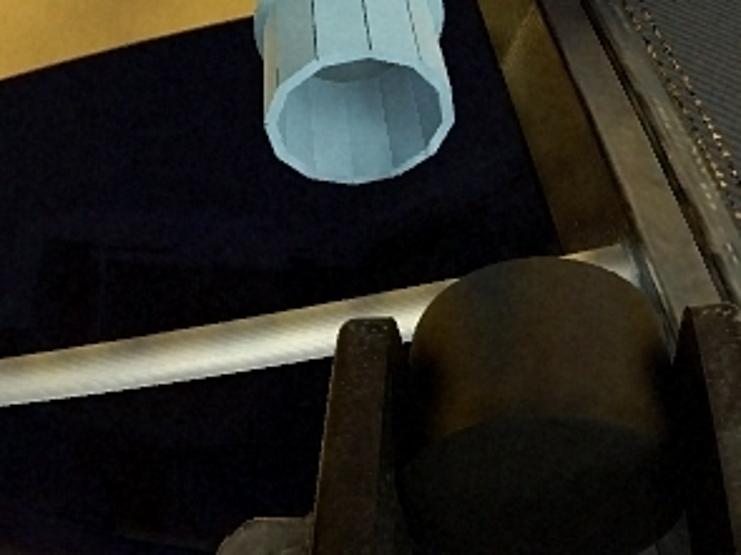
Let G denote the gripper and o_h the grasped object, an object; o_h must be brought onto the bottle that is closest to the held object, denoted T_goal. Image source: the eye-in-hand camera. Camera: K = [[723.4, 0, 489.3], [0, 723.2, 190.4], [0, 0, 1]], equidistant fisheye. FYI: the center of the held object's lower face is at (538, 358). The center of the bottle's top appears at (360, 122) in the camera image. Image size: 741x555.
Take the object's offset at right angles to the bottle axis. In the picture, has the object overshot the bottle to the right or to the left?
It has overshot to the right.

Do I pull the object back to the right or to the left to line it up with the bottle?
left

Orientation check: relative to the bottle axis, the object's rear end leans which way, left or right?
Left

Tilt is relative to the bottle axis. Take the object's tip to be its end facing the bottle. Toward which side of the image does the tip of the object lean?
Right

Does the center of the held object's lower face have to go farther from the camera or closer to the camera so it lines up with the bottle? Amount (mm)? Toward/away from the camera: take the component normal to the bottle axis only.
Closer, 12.2 mm

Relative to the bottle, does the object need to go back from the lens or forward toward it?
Forward toward the lens, 12.2 mm.

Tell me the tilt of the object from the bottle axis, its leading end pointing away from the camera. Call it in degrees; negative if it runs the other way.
+23

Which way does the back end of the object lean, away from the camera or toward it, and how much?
Toward the camera, 23 degrees.

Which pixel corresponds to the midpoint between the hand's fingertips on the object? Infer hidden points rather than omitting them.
(536, 345)

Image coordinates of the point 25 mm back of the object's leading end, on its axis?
(544, 498)

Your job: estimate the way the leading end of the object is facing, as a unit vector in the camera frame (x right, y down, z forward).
[0.02, -0.51, 0.86]

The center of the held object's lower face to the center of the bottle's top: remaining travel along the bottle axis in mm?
42.2 mm

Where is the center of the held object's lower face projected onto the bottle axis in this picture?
(397, 353)

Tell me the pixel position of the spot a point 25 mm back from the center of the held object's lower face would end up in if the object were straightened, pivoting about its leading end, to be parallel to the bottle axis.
(584, 520)
